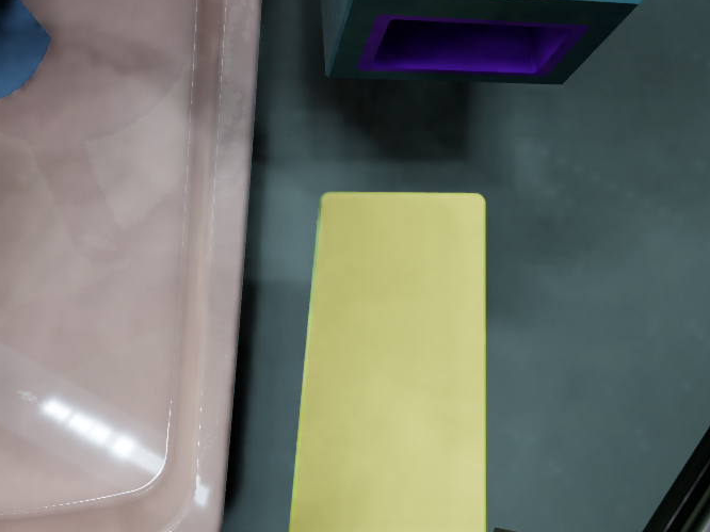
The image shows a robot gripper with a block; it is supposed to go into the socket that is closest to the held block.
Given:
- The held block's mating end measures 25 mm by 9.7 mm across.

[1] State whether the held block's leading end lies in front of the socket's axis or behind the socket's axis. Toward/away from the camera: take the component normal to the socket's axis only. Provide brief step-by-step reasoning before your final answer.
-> Leading end at [403, 204], socket at [469, 48]
Gap along the axis ≈ 26.1 mm
Pushed straight in, it lands at [389, 53]
Its miss has a component of 5.0 px toward the viewer
Scale that way ≈ 2.95 px/mm
Offset = 5.0 / 2.95 = 1.7 mm
=> in front
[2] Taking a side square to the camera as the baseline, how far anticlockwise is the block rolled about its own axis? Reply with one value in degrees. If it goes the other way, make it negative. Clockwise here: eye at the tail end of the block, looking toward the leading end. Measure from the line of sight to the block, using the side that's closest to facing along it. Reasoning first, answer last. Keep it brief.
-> Across its leading end, its midline runs from [324, 203] to [484, 205]
Square to the camera, that would run from [323, 200] to [484, 207]
So it's rolled about 5° anticlockwise
=> 5
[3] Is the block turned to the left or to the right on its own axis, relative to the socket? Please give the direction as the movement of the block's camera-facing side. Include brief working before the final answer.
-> Across its leading end, its midline runs from [324, 203] to [484, 205]
Matched to the socket, that would run from [324, 193] to [480, 214]
So it's rolled about 17° to the left
=> left
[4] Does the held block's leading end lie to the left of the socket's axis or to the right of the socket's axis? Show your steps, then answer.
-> Leading end at [403, 204], socket at [469, 48]
Gap along the axis ≈ 26.1 mm
Pushed straight in, it lands at [389, 53]
Its miss has a component of 80.1 px to the left
Scale that way ≈ 6.07 px/mm
Offset = 80.1 / 6.07 = 13.2 mm
=> left
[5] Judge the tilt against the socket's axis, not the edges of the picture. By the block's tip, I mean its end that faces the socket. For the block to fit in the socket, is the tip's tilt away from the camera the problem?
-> Yes
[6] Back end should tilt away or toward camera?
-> away
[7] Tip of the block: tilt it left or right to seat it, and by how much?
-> Left by 7°
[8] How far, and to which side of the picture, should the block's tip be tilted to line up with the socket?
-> 7° to the left
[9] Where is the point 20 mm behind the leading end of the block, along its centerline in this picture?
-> [398, 330]
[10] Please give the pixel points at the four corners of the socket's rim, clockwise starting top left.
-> [390, 19], [574, 28], [536, 73], [370, 67]
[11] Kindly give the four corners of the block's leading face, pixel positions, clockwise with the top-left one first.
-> [319, 190], [485, 191], [483, 217], [329, 215]
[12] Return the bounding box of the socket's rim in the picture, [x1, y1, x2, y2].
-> [370, 19, 574, 73]
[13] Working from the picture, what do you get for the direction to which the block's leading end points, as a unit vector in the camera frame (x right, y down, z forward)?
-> [0.04, -0.92, 0.38]
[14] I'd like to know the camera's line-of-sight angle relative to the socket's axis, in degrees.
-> 62
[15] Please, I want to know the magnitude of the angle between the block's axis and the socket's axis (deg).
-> 10
